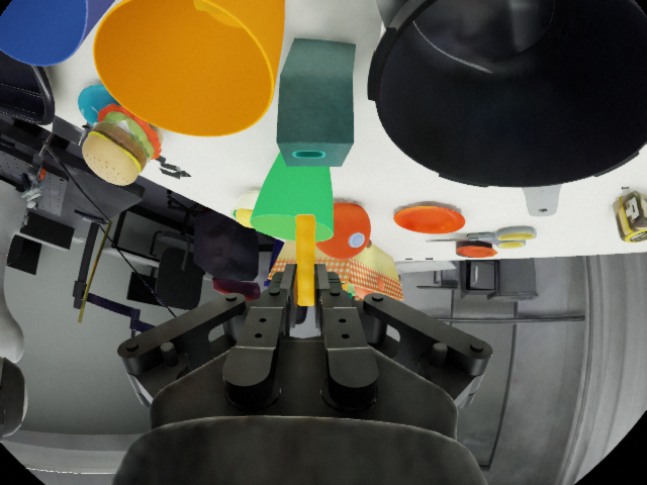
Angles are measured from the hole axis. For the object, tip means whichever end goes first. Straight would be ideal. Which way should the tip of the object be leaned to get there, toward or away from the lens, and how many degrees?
Away from the lens, 8°

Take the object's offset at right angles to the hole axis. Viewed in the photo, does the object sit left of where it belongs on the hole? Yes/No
Yes

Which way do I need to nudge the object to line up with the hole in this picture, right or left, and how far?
Right, 2 mm

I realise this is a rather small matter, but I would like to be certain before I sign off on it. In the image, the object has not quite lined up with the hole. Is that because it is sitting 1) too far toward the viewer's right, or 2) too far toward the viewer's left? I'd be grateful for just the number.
2
